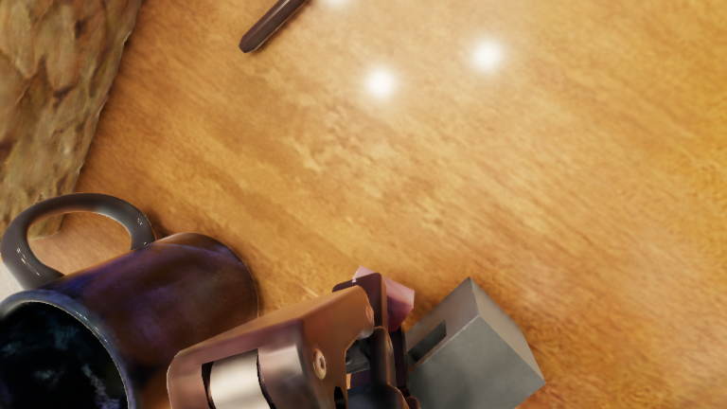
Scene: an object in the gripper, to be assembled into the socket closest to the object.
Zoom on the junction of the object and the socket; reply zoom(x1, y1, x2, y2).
zoom(350, 279, 480, 409)
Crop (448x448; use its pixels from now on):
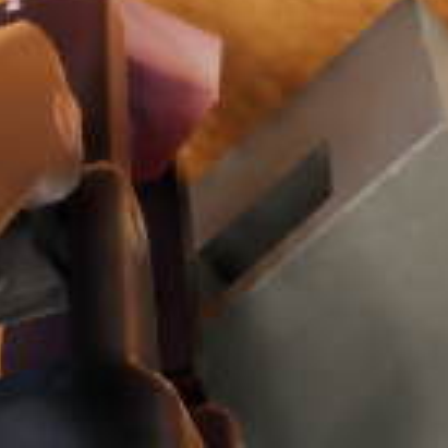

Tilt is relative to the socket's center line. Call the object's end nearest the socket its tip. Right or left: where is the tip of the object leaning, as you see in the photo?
right

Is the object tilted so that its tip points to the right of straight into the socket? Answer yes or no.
yes

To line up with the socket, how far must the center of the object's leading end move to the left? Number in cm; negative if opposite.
0.0

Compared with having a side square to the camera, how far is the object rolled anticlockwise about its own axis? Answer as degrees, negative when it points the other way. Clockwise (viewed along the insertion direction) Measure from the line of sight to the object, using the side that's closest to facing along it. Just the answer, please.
-23

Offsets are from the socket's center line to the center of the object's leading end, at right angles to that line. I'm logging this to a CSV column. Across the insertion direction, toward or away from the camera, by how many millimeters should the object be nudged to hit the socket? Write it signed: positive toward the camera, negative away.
3

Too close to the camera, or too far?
Too far.
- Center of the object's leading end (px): (169, 137)
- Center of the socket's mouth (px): (259, 226)
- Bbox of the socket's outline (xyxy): [184, 135, 332, 326]
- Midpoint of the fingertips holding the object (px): (65, 97)
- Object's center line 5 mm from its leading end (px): (136, 115)
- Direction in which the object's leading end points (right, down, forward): [0.84, 0.54, -0.02]
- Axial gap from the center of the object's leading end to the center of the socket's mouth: 1.5 cm
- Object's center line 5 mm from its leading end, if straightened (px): (141, 108)
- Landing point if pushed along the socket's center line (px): (253, 222)
